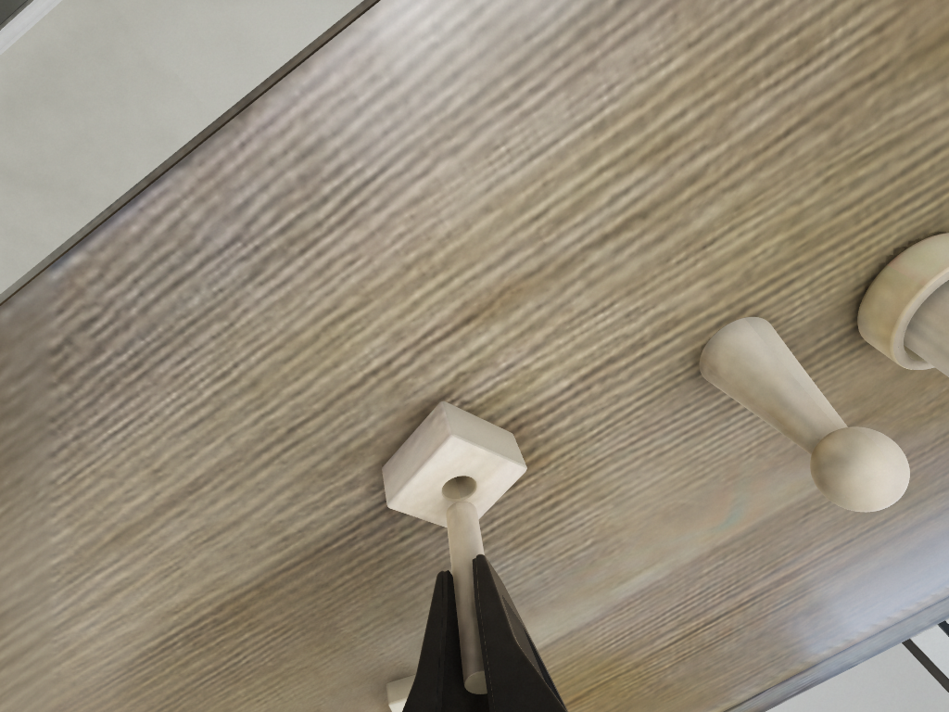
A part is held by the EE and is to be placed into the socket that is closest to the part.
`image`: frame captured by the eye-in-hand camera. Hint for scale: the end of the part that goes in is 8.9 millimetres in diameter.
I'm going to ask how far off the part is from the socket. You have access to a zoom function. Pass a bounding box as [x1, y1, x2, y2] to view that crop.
[330, 450, 520, 640]
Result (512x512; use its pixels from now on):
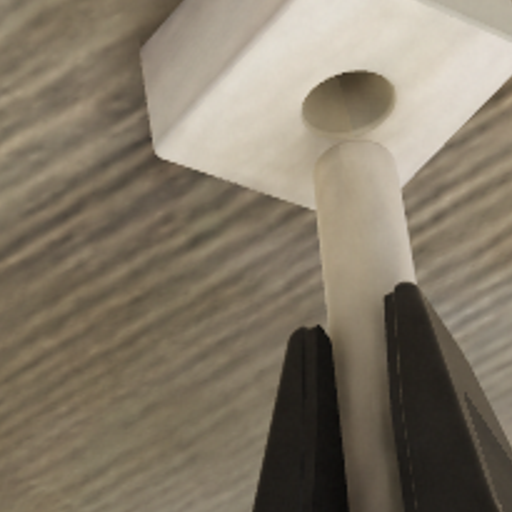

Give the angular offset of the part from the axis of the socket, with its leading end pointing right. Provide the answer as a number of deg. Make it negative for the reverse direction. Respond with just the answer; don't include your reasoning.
5

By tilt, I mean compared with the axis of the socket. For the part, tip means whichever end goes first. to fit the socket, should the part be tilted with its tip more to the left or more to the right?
left

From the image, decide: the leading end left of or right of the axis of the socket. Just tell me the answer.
left

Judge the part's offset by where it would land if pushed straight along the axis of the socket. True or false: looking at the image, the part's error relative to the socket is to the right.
False

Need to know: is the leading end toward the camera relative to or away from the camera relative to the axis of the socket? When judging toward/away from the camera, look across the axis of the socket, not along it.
away

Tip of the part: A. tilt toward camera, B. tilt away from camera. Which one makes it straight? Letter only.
A

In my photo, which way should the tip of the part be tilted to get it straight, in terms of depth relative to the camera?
Toward the camera

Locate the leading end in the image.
(353, 167)

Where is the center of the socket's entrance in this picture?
(349, 107)

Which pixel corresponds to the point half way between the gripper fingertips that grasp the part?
(384, 346)

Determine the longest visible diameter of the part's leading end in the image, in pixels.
84 px

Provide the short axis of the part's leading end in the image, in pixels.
60 px

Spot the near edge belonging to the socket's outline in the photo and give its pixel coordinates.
(340, 76)

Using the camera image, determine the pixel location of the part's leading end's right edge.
(395, 157)

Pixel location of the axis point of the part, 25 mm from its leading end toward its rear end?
(385, 370)

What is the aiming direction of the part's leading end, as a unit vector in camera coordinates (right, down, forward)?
[-0.13, -0.52, 0.84]

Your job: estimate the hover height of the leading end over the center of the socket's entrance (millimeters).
3.5 mm

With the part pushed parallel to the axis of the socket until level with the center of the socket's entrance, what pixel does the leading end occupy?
(347, 142)
